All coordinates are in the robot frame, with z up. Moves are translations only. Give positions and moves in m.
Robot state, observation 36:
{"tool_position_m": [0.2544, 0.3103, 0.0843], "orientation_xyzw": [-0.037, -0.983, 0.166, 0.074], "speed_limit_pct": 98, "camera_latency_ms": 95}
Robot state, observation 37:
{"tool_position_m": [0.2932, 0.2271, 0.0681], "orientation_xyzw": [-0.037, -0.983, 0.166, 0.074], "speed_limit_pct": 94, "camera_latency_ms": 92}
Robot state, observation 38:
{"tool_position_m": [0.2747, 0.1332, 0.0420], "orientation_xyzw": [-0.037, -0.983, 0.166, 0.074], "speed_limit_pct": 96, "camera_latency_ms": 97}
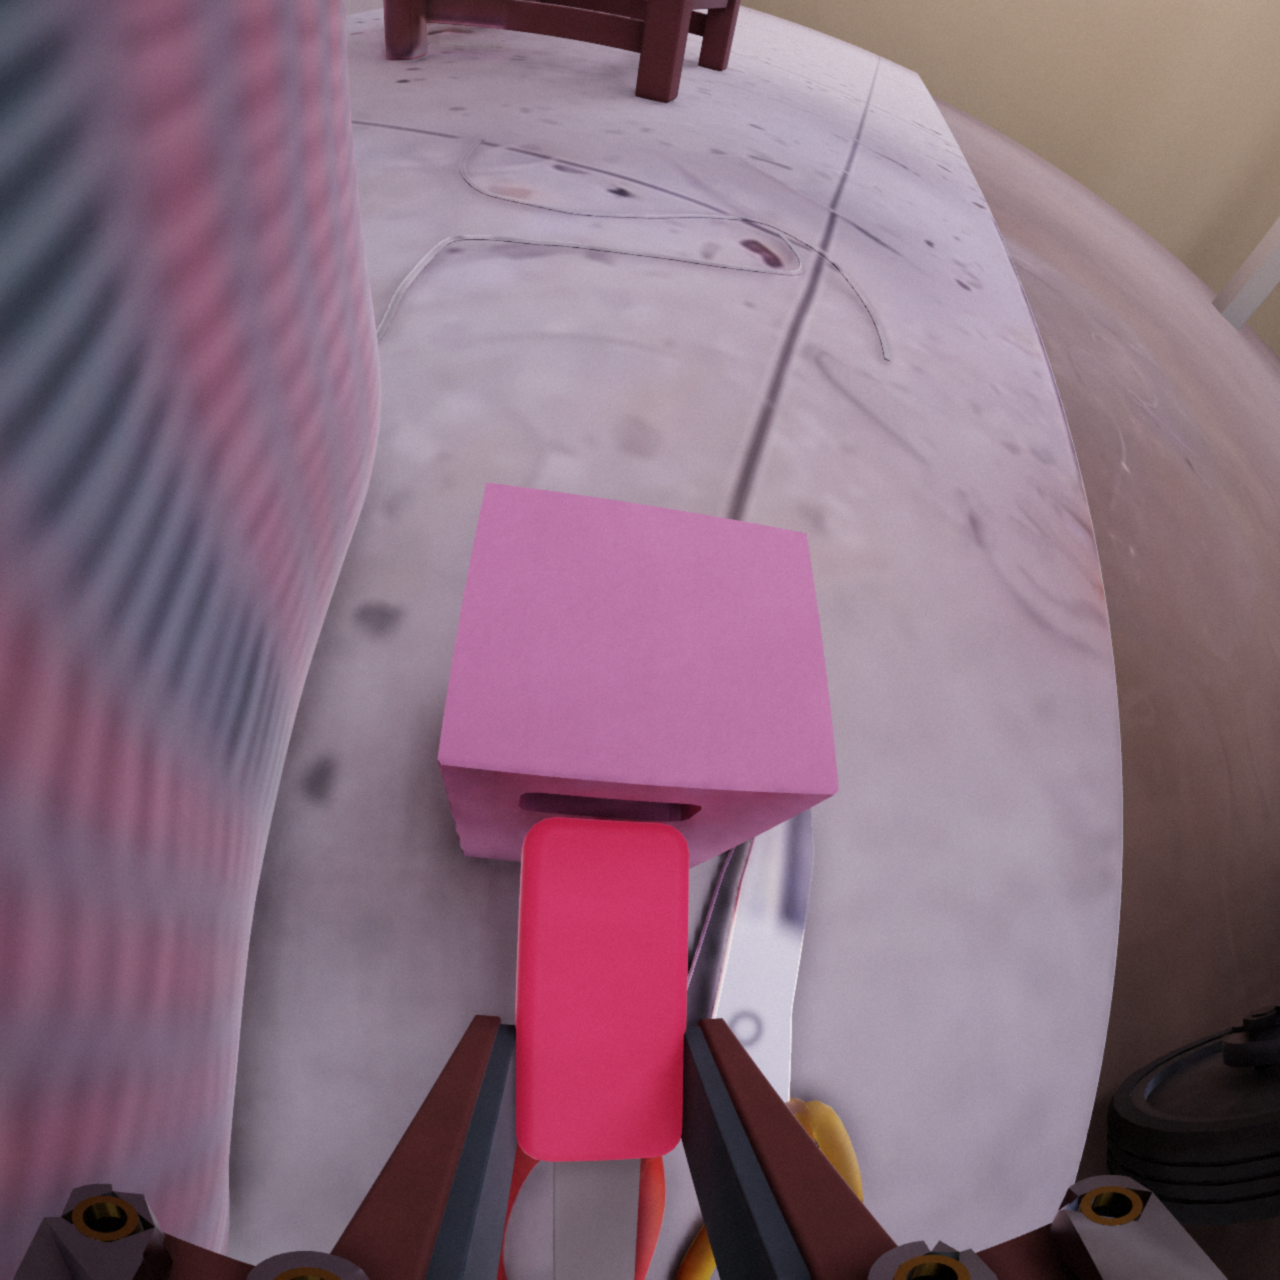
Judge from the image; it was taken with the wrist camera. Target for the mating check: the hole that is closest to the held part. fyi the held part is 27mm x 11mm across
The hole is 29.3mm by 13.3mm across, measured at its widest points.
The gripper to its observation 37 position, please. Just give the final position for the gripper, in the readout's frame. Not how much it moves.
[0.2932, 0.2271, 0.0681]
